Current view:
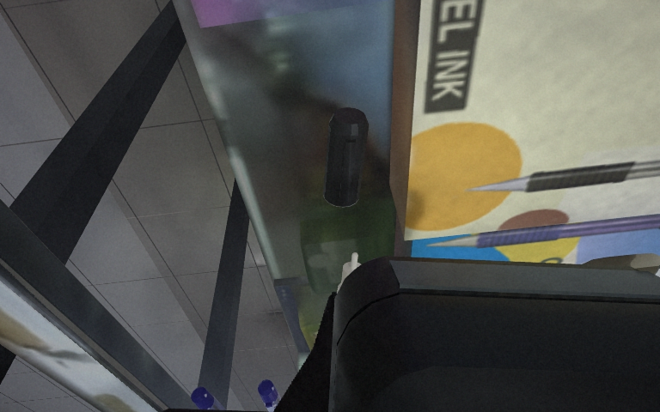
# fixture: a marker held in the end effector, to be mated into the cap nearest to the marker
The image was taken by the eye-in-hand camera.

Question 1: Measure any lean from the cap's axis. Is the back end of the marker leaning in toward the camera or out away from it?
toward
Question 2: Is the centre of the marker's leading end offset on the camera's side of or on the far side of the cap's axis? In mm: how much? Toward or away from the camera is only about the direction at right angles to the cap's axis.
5.2 mm to the far side
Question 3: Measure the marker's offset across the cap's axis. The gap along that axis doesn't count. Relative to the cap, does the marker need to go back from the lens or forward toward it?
Forward toward the lens, 5.2 mm.
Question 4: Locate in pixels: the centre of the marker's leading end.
x=355, y=252
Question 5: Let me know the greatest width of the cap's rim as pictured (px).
31
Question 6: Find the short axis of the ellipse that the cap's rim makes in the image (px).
21
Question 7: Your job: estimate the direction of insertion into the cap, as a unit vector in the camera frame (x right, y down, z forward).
[0.06, -0.72, -0.69]
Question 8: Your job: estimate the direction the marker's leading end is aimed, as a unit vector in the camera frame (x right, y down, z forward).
[0.07, -0.87, -0.49]
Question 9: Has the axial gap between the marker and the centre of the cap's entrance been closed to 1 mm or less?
no
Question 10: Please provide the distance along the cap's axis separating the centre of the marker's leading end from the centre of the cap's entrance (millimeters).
30.2
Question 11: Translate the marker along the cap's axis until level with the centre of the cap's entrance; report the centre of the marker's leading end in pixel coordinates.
x=366, y=186
